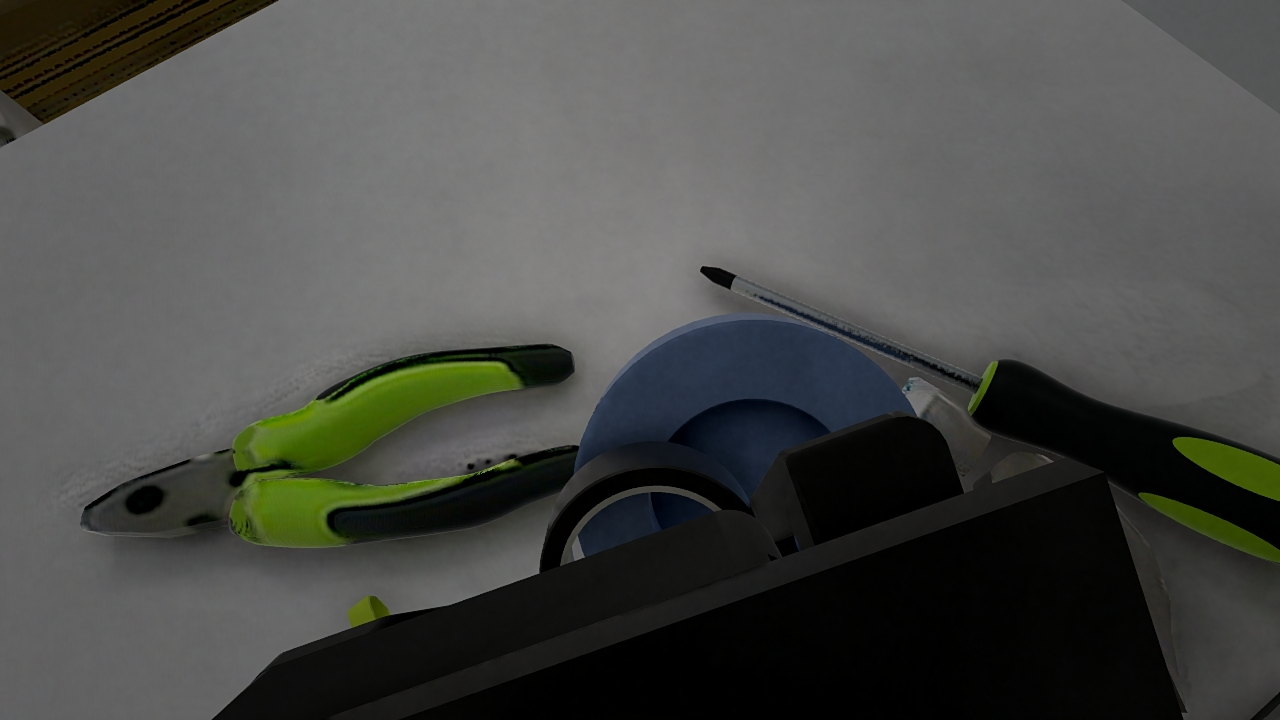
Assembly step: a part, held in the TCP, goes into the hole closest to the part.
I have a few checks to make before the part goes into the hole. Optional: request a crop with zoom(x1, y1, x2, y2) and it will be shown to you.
zoom(380, 110, 990, 720)
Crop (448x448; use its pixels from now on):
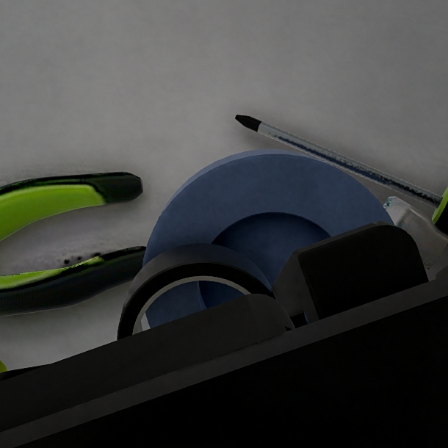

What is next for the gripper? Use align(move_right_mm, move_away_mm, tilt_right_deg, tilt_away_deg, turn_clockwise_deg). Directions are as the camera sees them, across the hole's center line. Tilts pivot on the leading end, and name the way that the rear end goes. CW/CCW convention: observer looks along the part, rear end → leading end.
align(25.5, -5.6, -4, -2, 0)

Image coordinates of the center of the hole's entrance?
[273, 286]

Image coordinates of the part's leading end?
[199, 316]

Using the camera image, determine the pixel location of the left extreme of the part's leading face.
[123, 325]

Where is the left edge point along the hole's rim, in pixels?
[197, 293]

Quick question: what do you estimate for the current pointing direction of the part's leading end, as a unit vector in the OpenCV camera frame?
[-0.02, -0.19, 0.98]

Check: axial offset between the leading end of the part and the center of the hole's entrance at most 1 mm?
No

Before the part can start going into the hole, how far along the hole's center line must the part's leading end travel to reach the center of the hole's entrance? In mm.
6.5 mm

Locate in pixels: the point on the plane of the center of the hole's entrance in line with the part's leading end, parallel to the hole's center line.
[200, 308]
